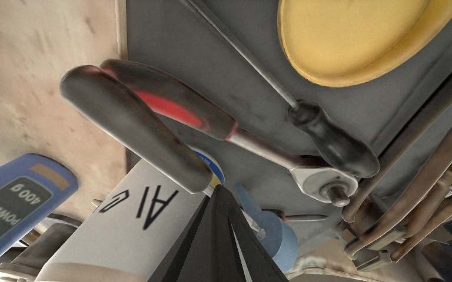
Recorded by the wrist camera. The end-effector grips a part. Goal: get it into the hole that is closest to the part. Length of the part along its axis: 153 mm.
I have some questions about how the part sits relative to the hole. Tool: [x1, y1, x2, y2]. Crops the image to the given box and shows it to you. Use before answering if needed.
[220, 180, 320, 280]
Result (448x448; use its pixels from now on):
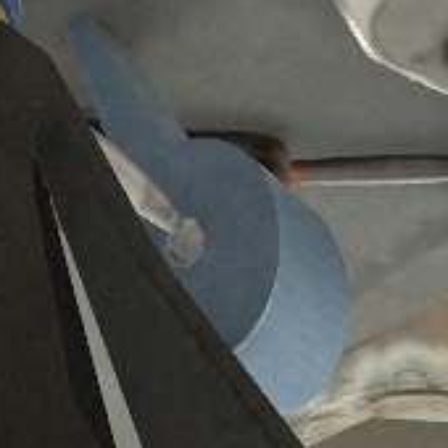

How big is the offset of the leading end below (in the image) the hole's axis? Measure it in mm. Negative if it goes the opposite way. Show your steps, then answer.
Leading end at [176, 224], hole at [184, 241]
Gap along the axis ≈ 3.6 mm
Pushed straight in, it lands at [188, 233]
Its miss has a component of 9.6 px toward the top of the picture
Scale that way ≈ 5.87 px/mm
Offset = 9.6 / 5.87 = 1.6 mm
Answer: -1.6

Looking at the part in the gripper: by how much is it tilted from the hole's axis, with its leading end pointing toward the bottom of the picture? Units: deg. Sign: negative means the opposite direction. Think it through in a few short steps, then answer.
Leading end at [176, 224]
10 mm back along its center line: [143, 196]
If it were straight, that would be at [142, 199]
The difference has a component of 3.0 px toward the top of the picture
At about 6.04 px/mm, that's 3.0 / 6.04 = 0.5 mm
Its back end leans asin(0.5 / 10) = 3° that way, so its leading end points toward the bottom of the picture
Answer: 3
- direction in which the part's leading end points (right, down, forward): [0.65, 0.69, 0.32]
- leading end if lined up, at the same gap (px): [172, 232]
